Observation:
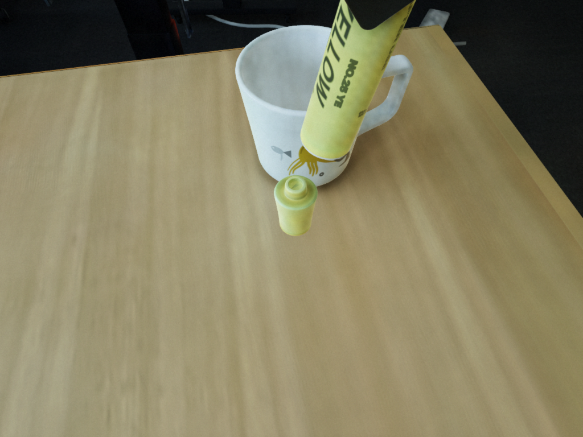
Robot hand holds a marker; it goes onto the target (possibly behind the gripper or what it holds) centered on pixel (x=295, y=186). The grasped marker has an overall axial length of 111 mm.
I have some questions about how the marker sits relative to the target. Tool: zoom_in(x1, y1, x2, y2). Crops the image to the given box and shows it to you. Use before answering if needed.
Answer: zoom_in(240, 80, 420, 260)
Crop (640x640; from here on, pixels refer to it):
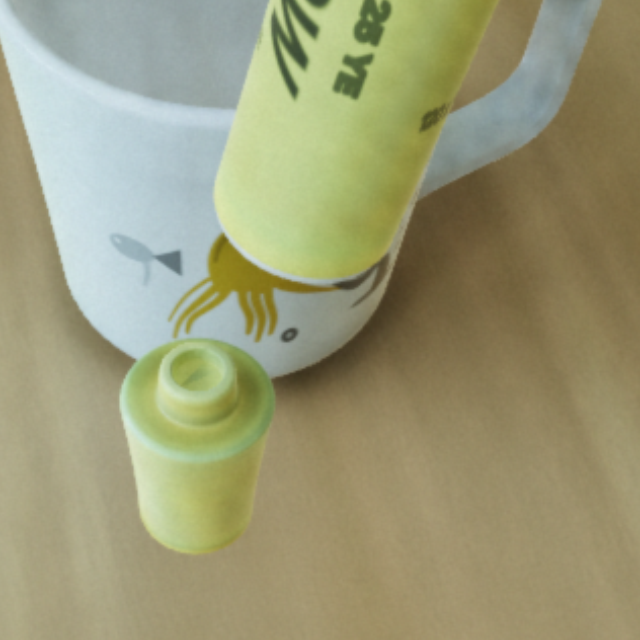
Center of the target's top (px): (198, 379)
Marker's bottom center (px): (300, 218)
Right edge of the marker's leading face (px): (389, 235)
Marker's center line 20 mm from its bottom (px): (360, 56)
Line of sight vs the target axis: 37.6°
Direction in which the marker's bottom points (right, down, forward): [-0.18, 0.53, 0.83]
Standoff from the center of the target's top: 28.4 mm
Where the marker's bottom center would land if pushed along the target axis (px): (283, 392)
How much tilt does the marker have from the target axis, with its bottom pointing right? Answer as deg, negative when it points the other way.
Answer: -10.7
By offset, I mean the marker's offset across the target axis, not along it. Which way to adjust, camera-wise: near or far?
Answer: Far.
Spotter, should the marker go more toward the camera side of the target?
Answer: No
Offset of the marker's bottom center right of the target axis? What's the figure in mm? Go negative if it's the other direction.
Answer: 10.0
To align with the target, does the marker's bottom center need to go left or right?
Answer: Left
